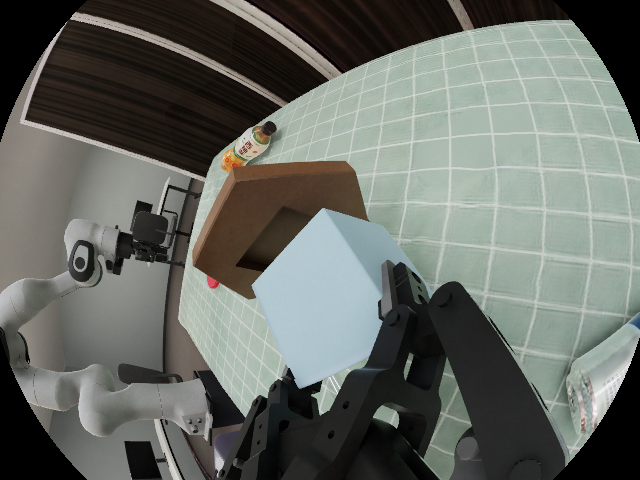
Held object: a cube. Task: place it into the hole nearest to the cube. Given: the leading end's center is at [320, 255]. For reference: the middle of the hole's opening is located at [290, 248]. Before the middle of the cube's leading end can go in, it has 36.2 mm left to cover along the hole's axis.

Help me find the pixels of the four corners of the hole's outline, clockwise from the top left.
[277, 203], [346, 228], [300, 278], [233, 269]
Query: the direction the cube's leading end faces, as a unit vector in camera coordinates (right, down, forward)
[-0.45, -0.75, 0.48]
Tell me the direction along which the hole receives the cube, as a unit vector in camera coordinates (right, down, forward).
[-0.37, -0.71, 0.60]
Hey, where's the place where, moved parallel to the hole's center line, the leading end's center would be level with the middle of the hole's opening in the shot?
[302, 219]
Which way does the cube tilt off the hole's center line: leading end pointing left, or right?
Left
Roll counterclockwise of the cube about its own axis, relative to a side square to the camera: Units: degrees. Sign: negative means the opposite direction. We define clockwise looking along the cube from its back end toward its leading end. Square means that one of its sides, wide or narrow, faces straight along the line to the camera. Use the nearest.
33
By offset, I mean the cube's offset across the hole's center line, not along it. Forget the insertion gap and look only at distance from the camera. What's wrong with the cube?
Too close to the camera.
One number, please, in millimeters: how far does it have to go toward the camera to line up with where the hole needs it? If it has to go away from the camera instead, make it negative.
-27.1 mm
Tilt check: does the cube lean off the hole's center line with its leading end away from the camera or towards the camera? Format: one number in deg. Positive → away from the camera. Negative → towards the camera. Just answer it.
-8
